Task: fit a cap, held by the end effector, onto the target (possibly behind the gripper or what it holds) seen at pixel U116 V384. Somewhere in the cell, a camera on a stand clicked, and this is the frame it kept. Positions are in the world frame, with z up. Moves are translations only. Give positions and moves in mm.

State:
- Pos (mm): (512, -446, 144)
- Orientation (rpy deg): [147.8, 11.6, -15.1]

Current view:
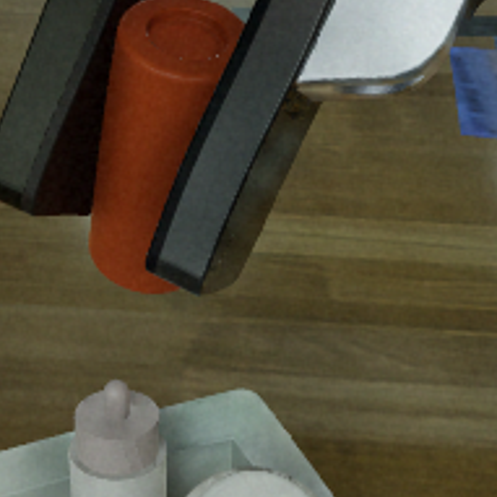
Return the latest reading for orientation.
[147.8, 11.6, -15.1]

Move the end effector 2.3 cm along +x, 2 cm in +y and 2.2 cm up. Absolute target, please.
(535, -426, 166)
